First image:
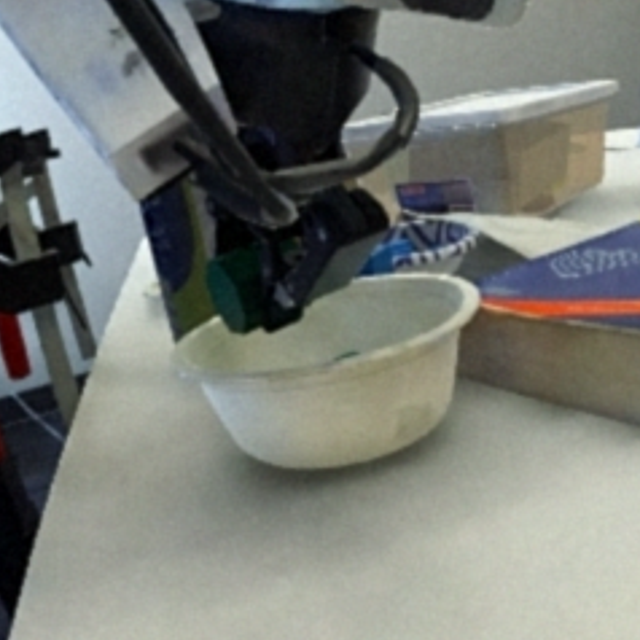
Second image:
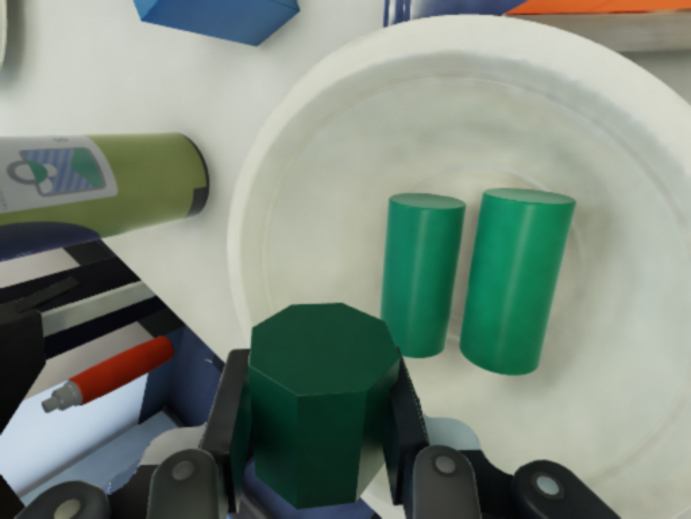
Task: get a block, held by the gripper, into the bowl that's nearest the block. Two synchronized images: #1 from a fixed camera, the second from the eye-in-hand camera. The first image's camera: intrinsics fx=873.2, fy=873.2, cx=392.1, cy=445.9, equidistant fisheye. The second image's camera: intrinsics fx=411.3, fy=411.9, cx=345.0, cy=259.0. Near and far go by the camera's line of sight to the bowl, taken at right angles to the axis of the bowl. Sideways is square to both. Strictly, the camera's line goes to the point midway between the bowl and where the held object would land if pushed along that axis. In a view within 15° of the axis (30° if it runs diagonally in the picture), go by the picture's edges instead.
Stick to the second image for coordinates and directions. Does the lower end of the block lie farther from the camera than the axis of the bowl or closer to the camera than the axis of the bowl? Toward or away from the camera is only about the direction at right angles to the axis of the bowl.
farther
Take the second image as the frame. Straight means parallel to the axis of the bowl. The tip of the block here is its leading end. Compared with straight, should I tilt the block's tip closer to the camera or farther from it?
Farther from the camera.
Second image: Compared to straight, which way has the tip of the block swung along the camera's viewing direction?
Toward the camera
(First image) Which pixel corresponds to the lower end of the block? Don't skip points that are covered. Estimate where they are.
(271, 318)
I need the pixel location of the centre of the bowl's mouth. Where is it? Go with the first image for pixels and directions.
(322, 319)
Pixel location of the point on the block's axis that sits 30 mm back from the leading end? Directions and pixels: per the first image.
(252, 261)
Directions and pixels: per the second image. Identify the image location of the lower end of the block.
(358, 364)
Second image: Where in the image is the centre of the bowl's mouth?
(414, 316)
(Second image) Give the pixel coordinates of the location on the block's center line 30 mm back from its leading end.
(294, 422)
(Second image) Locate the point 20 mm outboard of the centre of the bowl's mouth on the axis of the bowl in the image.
(384, 346)
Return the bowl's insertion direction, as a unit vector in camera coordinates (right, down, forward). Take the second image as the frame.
[0.52, -0.27, 0.81]
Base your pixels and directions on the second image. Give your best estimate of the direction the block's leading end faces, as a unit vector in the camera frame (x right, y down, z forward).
[0.59, -0.32, 0.74]
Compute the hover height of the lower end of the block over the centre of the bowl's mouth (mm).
4.9 mm
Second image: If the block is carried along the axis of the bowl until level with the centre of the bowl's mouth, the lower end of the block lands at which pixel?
(366, 357)
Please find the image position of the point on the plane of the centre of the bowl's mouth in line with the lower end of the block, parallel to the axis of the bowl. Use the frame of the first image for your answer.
(273, 327)
